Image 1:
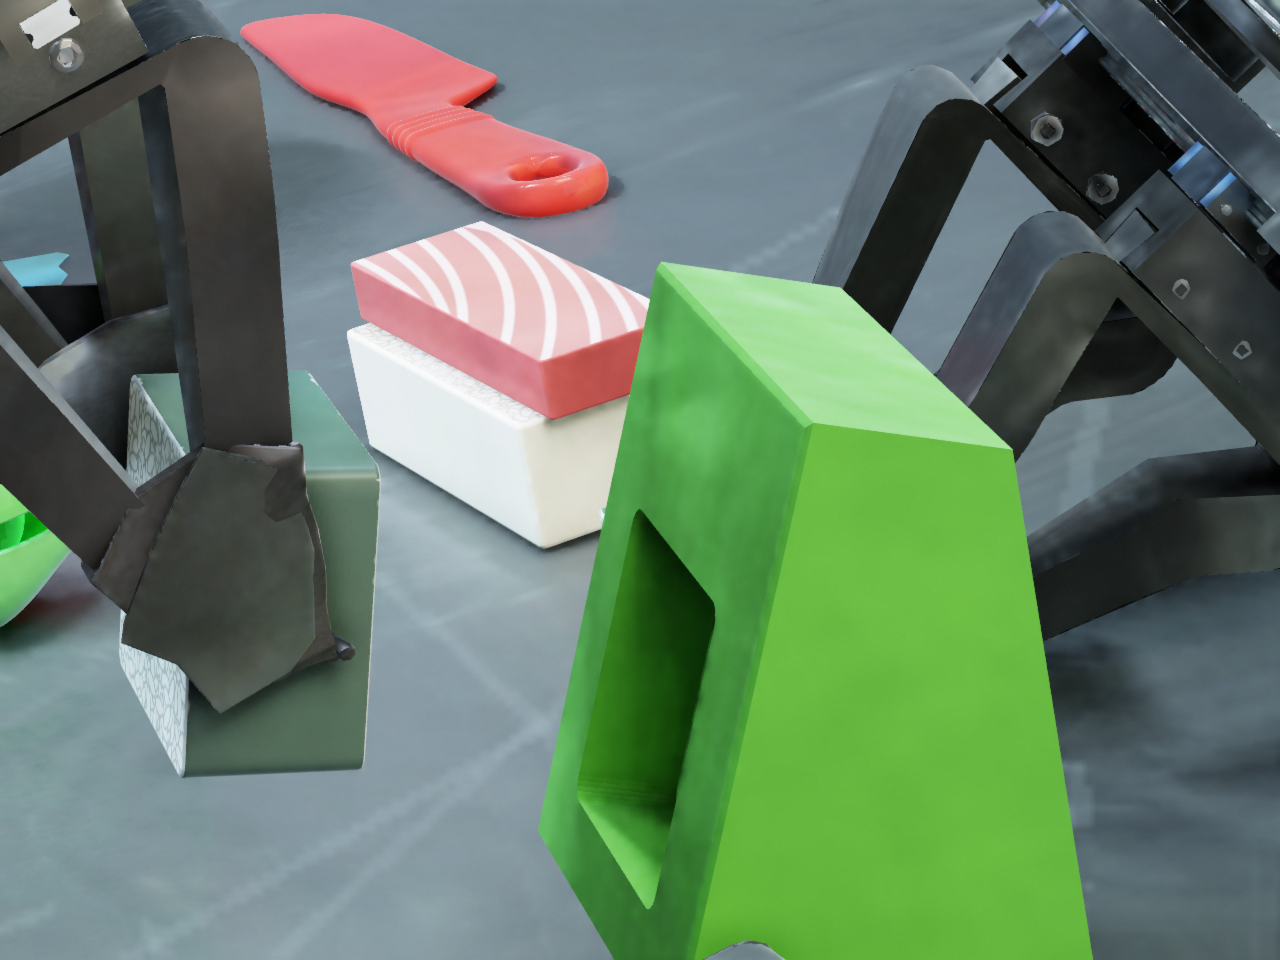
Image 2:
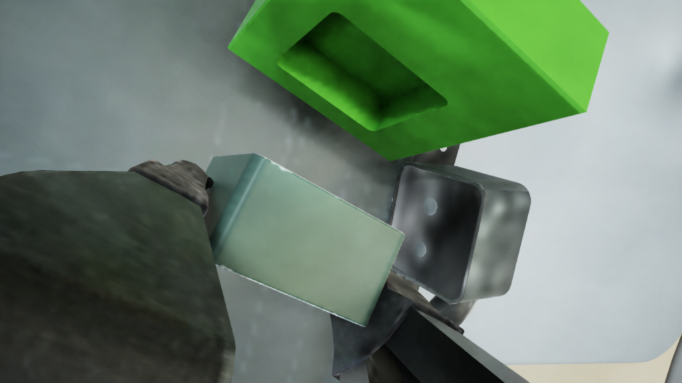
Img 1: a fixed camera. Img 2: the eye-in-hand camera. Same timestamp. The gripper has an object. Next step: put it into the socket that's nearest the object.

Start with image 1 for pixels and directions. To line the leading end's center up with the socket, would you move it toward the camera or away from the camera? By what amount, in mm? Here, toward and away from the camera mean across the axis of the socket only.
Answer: Toward, 0.5 mm

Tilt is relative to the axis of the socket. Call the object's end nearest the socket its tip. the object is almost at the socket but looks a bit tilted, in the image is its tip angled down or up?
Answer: its tip is angled up.

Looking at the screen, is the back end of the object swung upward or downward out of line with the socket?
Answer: downward

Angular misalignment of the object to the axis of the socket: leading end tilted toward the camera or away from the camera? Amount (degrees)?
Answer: Away, 1°

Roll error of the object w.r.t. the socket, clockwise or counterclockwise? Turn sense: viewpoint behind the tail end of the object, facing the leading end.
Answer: Clockwise

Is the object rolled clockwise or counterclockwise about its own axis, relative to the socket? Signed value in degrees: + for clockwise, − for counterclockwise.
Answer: +2

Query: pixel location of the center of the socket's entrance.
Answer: x=643, y=704

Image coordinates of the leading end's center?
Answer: x=336, y=566

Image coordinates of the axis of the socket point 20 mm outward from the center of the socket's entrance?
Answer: x=480, y=686

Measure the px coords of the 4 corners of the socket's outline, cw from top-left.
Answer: x=636, y=503, x=718, y=608, x=650, y=916, x=574, y=794

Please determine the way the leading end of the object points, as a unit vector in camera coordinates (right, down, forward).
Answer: [0.95, -0.03, 0.30]

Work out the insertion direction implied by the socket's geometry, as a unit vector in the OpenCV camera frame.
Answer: [0.95, 0.12, 0.29]

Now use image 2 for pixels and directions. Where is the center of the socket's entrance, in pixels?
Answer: x=356, y=81

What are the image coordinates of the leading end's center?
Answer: x=303, y=192

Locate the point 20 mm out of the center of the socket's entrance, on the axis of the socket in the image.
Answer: x=327, y=142

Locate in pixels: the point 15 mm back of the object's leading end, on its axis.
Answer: x=275, y=252

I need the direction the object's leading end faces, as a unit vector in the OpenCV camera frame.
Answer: [0.41, -0.90, 0.16]

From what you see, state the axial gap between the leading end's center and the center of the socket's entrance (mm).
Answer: 38.6 mm

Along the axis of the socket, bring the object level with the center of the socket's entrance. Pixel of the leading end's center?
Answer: x=367, y=59

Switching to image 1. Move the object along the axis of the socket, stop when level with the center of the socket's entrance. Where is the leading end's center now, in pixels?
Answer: x=654, y=605
